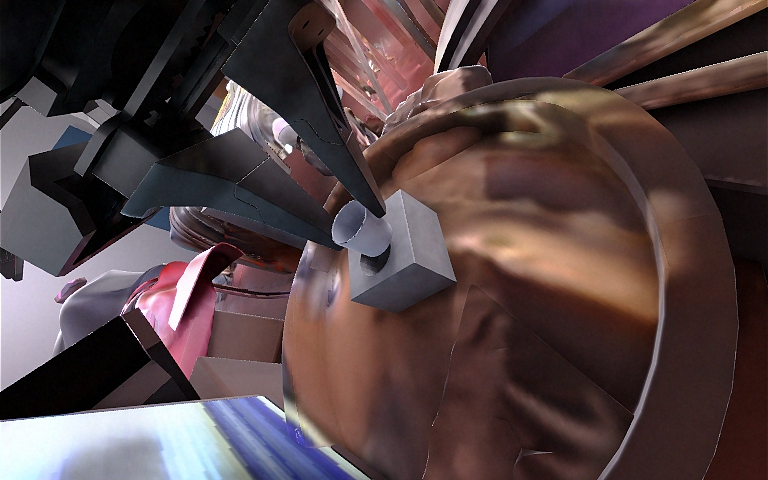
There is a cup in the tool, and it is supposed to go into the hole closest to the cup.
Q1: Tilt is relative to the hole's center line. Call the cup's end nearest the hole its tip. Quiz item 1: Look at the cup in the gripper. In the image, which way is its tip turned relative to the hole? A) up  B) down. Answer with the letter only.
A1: B
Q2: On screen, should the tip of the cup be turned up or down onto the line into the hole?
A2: up
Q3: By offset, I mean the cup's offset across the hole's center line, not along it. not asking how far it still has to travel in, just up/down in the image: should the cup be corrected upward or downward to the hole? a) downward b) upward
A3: a
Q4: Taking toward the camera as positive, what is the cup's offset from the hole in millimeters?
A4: 4.4 mm
